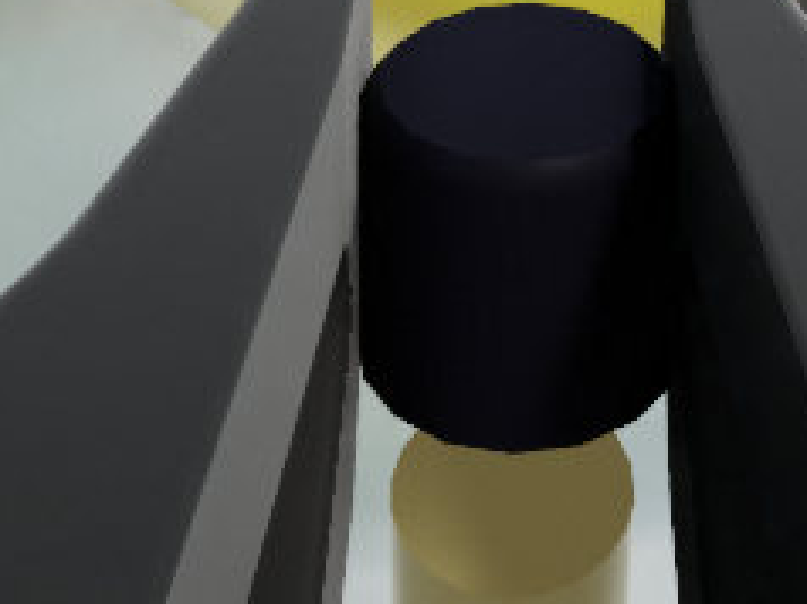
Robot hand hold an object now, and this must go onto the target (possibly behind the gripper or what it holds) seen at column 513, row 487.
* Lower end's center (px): (520, 348)
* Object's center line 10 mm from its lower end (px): (523, 156)
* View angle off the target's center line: 40°
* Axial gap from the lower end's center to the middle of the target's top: 7 mm
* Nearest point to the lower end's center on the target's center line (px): (515, 377)
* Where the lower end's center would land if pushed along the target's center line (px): (517, 457)
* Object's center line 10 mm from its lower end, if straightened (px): (524, 182)
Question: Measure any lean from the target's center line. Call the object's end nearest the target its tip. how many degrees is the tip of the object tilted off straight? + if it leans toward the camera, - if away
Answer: +10°
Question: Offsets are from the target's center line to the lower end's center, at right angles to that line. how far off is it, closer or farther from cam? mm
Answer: farther, 2 mm
